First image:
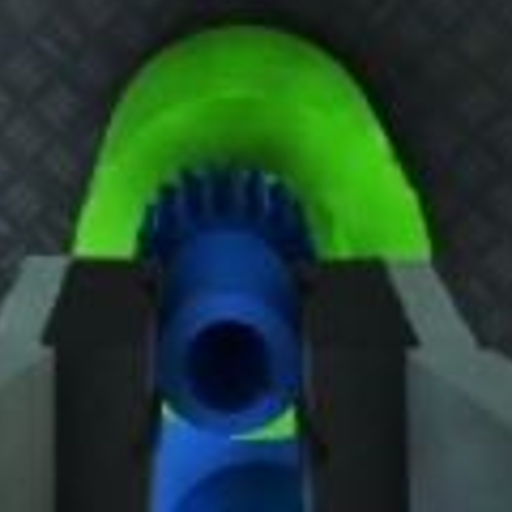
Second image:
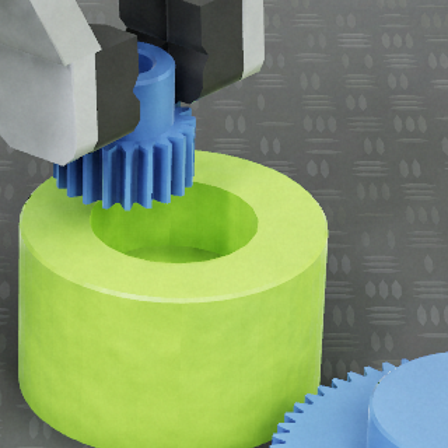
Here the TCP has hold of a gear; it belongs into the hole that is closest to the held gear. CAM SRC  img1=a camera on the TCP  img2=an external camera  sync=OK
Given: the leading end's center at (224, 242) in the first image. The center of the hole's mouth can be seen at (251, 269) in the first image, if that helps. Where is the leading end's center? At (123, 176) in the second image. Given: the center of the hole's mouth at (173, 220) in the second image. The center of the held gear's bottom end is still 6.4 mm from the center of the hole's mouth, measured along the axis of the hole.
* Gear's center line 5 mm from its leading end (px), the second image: (124, 148)
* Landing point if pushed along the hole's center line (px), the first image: (224, 214)
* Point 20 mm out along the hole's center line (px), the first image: (260, 387)
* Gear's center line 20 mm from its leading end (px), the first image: (227, 363)
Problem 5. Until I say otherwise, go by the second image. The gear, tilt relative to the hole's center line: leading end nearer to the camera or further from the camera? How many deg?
0°
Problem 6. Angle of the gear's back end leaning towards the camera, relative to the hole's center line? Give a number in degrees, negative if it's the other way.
0
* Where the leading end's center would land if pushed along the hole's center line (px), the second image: (122, 211)
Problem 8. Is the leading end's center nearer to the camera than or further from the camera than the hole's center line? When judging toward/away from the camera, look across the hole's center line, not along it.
Further
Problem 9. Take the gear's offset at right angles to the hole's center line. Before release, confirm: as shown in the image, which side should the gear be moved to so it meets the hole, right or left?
Right
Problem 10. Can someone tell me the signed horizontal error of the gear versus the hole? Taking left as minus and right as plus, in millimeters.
-8.1 mm
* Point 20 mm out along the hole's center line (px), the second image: (177, 108)
